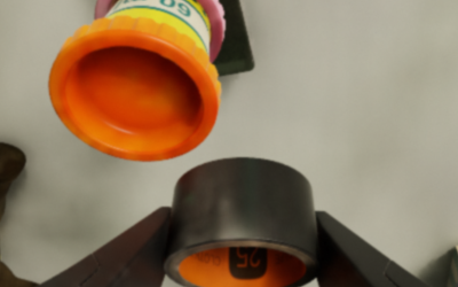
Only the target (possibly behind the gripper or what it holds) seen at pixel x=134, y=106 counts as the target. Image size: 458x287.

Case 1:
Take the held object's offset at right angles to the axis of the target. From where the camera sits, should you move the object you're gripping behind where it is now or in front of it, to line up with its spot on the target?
In front
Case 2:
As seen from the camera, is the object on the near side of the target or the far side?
far
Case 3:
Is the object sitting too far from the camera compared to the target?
Yes
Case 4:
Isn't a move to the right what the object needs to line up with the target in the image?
No
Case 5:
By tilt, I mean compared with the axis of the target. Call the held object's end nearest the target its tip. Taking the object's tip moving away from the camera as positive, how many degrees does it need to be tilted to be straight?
9°
